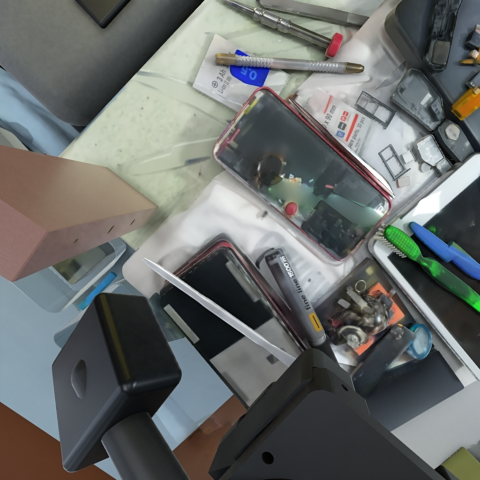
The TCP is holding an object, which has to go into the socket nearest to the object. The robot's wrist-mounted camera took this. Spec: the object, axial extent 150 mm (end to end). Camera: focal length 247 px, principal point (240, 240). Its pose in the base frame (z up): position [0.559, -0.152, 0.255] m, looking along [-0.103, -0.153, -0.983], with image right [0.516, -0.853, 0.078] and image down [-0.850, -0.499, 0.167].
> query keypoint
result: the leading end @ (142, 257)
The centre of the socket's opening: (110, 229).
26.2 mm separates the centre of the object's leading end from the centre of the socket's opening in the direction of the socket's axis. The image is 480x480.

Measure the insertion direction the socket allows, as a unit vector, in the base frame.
[0.14, 0.99, 0.00]

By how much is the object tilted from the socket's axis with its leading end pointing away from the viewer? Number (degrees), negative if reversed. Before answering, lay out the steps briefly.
If it were straight, the object would be seen about 85° from end-on
It's seen about 81° from end-on
Its rear end leans 85 - 81 = 4° toward the viewer, so its leading end points away from the viewer
Answer: 4

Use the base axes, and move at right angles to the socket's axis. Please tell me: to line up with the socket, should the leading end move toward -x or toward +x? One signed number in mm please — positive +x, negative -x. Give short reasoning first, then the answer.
Move toward the bottom of the picture ≈ -2.8 mm, along [-0.93, 0.13, 0.35]
Move away from the viewer ≈ 0.0 mm, along [-0.35, 0.05, -0.94]
x: -2.8 × -0.93 + 0.0 × -0.35 = 2.6 mm
Answer: 2.6

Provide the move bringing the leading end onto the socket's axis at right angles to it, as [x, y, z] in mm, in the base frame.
[2.6, -0.4, -1.0]
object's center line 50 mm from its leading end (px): (204, 300)
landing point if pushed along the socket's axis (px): (107, 232)
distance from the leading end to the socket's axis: 2.8 mm
